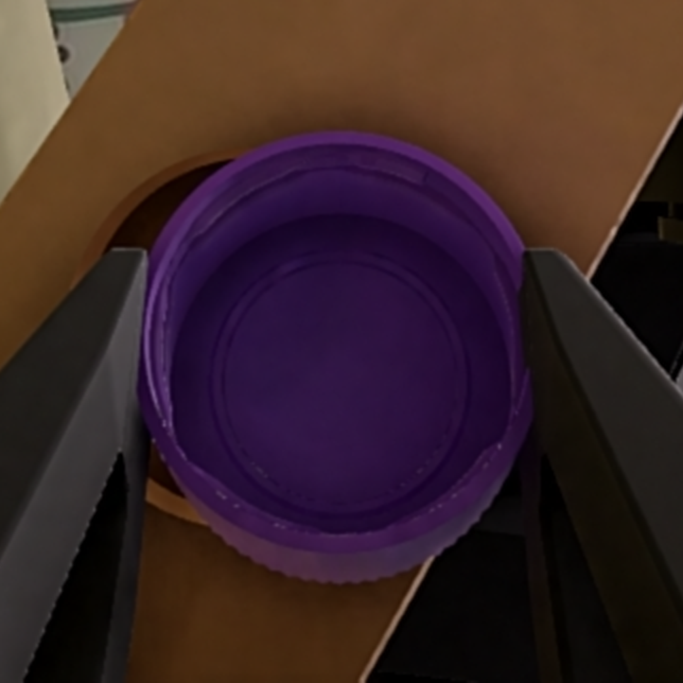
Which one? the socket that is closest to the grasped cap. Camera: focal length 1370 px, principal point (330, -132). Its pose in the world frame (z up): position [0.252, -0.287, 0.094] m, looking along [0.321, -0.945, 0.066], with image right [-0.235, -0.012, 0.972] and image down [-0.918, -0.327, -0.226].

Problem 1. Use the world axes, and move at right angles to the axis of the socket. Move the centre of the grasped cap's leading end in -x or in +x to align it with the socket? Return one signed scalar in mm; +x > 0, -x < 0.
6
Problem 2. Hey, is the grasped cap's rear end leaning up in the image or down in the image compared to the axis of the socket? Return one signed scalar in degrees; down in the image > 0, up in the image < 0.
-18
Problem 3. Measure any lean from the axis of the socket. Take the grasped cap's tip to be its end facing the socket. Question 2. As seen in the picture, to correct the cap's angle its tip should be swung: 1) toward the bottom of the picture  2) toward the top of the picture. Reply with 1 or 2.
2
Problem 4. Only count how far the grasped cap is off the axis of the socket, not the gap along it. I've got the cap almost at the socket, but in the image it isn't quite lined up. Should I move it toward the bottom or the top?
top
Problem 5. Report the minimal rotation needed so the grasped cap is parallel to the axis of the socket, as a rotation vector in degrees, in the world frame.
[-3, 0, 17]
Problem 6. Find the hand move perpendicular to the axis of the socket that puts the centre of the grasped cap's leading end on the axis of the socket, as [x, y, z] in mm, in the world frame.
[5.9, 0.2, -8.0]
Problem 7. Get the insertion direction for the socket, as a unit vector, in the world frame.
[0.03, -1.00, 0.00]
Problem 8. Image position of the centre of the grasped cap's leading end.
(340, 381)
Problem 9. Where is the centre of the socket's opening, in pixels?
(243, 330)
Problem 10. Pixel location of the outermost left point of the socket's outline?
(63, 330)
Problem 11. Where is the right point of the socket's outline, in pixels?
(423, 330)
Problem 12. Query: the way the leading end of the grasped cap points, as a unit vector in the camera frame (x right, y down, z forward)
[0.02, 0.57, 0.82]
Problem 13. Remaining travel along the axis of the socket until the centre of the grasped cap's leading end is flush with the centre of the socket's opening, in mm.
Unclear from nearly end-on: roughly 1 to 16 mm. A look from the side would help.
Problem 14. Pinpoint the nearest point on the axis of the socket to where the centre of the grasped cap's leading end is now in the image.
(234, 334)
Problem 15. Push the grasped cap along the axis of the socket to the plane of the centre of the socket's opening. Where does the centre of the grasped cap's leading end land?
(339, 373)
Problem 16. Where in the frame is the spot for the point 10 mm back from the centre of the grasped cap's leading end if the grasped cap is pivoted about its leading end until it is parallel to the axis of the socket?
(340, 388)
